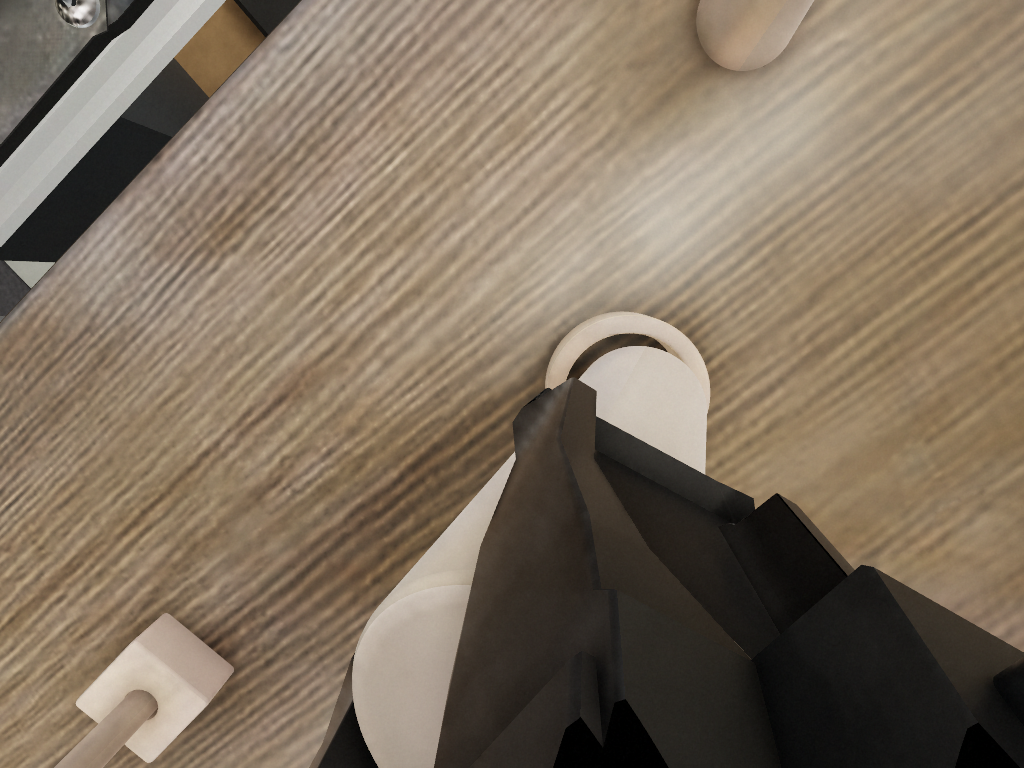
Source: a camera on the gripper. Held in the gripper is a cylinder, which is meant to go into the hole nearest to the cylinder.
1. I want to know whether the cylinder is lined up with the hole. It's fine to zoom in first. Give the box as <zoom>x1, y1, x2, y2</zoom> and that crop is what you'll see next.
<zoom>530, 290, 750, 510</zoom>
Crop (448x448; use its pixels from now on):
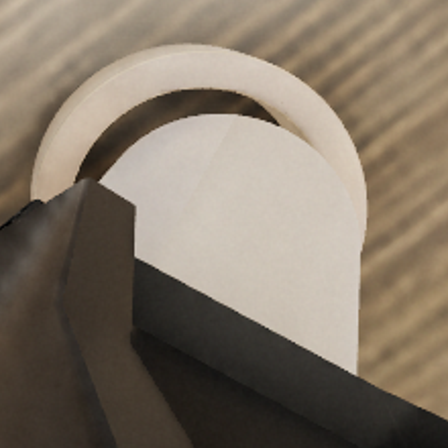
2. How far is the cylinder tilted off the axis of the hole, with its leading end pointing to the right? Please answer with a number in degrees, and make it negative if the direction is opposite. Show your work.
Leading end at (221, 242)
10 mm back along its center line: (209, 271)
If it were straight, that would be at (238, 264)
The difference has a component of 27.9 px to the left
At about 9.84 px/mm, that's 27.9 / 9.84 = 2.8 mm
Its back end leans asin(2.8 / 10) = 16° that way, so its leading end points to the right
Answer: 16
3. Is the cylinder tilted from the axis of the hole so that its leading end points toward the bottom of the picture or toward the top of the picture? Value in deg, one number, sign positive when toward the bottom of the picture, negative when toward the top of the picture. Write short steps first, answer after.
Leading end at (221, 242)
10 mm back along its center line: (209, 271)
If it were straight, that would be at (238, 264)
The difference has a component of 7.9 px toward the bottom of the picture
At about 9.47 px/mm, that's 7.9 / 9.47 = 0.8 mm
Its back end leans asin(0.8 / 10) = 5° that way, so its leading end points toward the top of the picture
Answer: -5
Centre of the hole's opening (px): (199, 218)
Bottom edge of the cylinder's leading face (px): (217, 364)
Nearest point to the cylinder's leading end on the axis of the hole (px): (216, 241)
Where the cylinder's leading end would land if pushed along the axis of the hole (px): (203, 218)
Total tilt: 17 deg
